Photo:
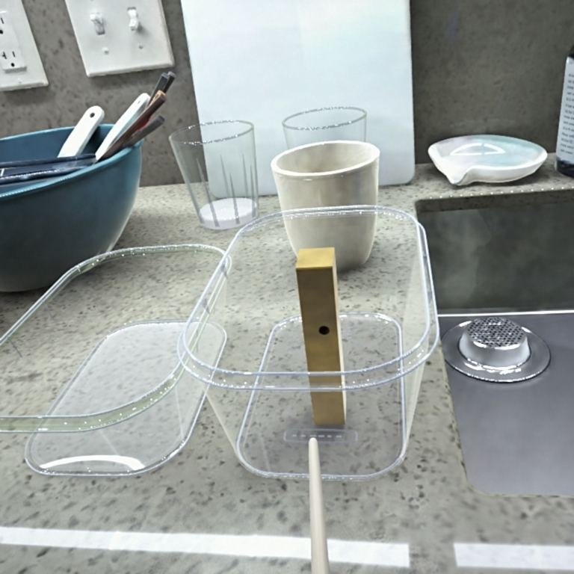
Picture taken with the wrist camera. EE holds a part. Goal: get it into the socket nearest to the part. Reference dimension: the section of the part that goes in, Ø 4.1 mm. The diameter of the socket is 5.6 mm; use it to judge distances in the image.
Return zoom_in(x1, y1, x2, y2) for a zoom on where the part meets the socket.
zoom_in(200, 230, 490, 520)
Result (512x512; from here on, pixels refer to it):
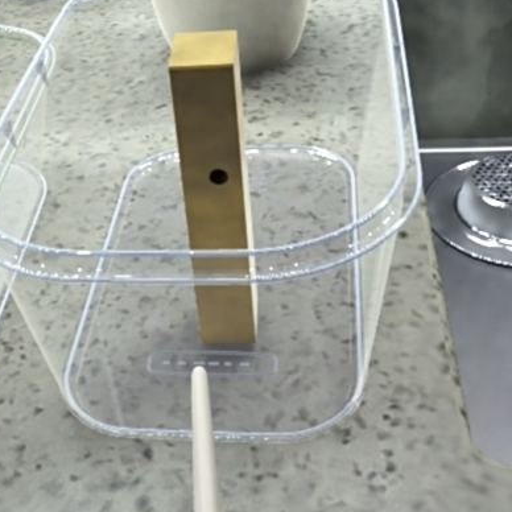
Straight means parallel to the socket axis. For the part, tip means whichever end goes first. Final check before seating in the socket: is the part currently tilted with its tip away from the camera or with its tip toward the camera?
It is tilted with its tip 5° away from the camera.
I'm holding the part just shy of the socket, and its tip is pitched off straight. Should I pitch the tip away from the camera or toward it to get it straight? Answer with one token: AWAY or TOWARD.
TOWARD
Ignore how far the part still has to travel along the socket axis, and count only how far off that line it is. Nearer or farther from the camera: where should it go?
farther
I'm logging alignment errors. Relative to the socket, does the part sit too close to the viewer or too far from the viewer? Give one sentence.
It sits too close to the viewer.
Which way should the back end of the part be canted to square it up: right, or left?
It should be canted left.
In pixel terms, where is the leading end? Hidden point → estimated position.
[198, 369]
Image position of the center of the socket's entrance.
[218, 176]
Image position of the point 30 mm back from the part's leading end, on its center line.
[204, 473]
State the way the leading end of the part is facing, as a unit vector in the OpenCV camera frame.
[0.00, -0.43, 0.90]
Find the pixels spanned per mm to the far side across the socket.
2.8
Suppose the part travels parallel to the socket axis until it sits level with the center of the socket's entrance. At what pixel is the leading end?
[218, 174]
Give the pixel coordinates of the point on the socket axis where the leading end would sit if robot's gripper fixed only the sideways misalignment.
[199, 372]
